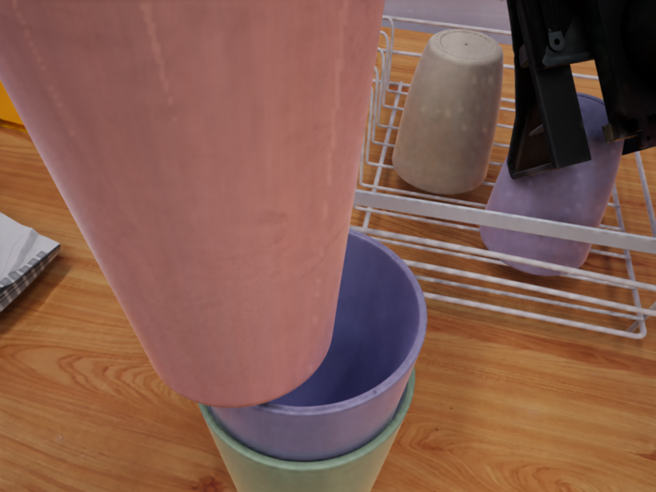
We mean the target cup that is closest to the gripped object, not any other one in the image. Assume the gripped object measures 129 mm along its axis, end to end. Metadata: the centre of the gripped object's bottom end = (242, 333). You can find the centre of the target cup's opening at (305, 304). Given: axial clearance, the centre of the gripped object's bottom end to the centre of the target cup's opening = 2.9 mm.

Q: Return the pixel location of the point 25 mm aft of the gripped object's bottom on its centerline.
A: (233, 280)
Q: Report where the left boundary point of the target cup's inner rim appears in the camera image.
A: (188, 311)
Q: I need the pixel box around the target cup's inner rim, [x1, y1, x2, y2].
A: [189, 226, 418, 406]
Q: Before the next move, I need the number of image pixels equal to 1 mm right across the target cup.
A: 2.8
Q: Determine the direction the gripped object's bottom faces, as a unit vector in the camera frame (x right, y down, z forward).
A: [0.01, 0.75, 0.66]
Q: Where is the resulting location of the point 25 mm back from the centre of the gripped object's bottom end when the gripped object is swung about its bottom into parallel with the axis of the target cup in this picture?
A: (236, 283)
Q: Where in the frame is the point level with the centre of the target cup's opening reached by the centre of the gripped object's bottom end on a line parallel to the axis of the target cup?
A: (242, 338)
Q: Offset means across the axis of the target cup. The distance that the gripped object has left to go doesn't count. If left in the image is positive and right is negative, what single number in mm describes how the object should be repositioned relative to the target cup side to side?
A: -22.3 mm
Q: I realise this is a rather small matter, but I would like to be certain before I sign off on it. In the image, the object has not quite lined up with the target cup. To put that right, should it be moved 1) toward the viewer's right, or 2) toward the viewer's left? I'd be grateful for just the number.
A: 1
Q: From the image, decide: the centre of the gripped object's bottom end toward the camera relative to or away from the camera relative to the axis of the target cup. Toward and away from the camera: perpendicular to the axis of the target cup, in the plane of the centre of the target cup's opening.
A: Toward
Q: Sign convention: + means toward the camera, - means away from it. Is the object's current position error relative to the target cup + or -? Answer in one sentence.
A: The error is +.
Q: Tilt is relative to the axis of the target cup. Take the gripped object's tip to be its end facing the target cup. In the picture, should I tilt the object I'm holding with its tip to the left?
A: Yes
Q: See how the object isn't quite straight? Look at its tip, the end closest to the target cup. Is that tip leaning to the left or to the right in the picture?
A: Right
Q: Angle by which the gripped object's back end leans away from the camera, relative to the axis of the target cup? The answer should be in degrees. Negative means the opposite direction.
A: 3
